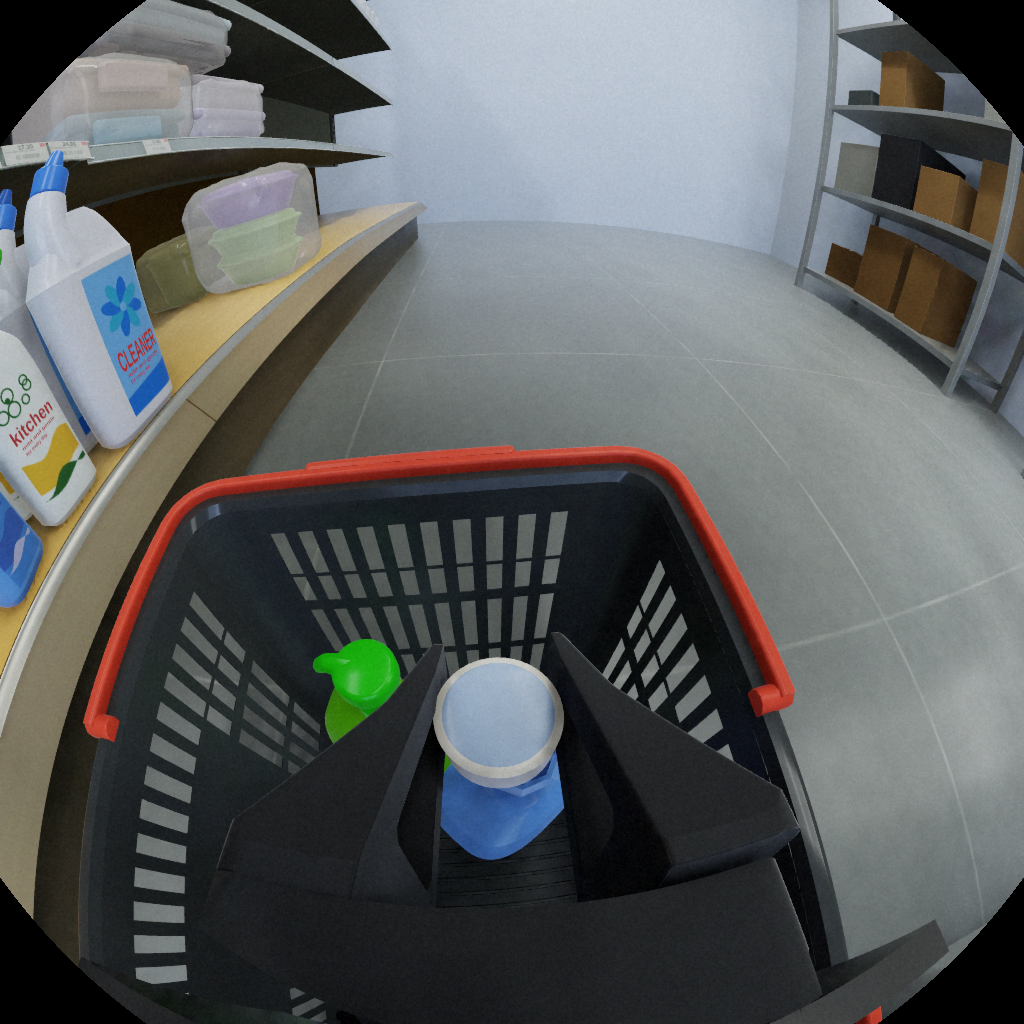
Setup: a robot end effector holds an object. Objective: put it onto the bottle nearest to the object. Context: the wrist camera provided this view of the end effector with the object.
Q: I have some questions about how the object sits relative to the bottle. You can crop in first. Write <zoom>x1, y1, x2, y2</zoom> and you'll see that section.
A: <zoom>420, 650, 610, 840</zoom>
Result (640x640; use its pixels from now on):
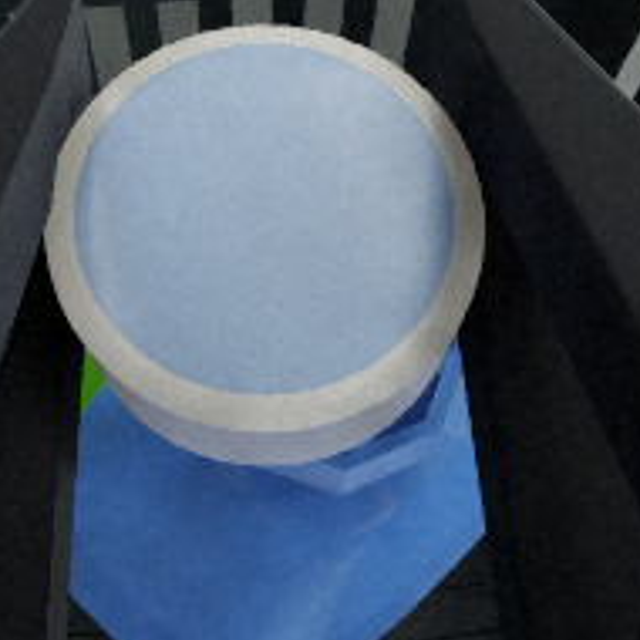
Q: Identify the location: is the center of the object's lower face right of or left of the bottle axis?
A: left
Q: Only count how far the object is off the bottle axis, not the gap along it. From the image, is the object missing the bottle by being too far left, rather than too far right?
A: Yes
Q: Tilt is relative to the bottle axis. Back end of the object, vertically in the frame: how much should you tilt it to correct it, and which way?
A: 2°, up
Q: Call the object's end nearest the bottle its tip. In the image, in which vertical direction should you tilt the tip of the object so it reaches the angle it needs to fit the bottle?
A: Down
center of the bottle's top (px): (340, 344)
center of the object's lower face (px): (267, 289)
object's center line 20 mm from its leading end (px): (264, 219)
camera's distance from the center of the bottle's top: 14.0 cm
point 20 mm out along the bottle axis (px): (347, 288)
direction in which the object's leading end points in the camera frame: [-0.01, 0.69, 0.72]
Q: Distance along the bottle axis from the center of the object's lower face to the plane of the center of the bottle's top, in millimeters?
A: Can't tell exactly when looking along the axis: roughly 11 to 26 mm. A look from the side would help.
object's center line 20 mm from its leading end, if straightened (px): (262, 211)
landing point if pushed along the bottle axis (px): (271, 347)
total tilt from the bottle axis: 2 degrees
